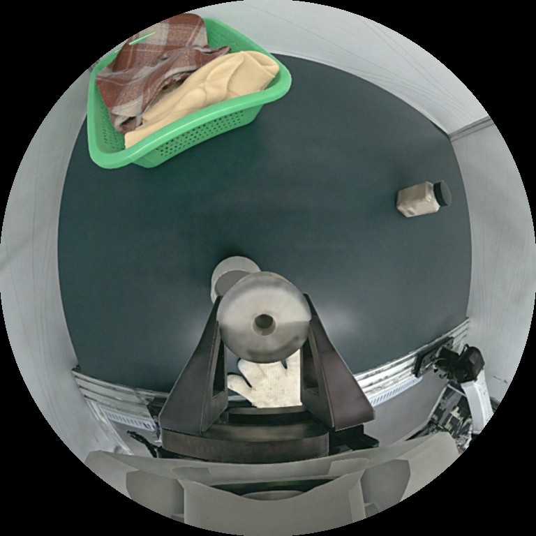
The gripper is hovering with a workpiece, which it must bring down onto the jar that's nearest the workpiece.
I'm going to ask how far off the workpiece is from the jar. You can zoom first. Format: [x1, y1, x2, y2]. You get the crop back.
[170, 240, 320, 390]
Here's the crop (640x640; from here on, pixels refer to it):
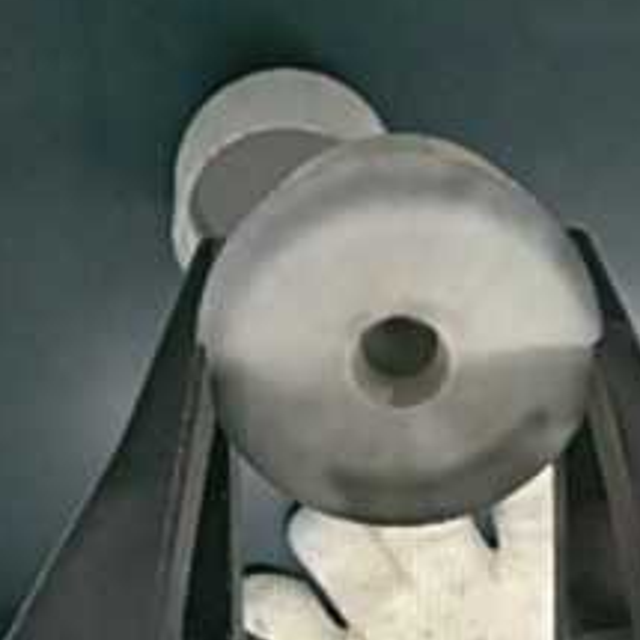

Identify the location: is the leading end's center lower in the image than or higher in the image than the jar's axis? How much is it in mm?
Lower, 1.5 mm
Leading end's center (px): (397, 284)
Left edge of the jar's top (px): (171, 236)
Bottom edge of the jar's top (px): (289, 343)
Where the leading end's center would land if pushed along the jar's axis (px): (375, 240)

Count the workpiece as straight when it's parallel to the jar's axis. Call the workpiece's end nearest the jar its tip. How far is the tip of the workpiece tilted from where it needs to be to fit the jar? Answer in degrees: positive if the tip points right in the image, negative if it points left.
+7°

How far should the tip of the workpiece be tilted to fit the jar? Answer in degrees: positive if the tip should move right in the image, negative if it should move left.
-7°
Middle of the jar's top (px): (285, 235)
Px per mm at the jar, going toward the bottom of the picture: 4.8
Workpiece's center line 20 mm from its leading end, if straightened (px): (417, 323)
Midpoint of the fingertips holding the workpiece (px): (397, 259)
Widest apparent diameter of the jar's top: 228 px
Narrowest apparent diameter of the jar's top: 220 px
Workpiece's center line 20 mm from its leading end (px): (398, 322)
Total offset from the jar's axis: 18.4 mm
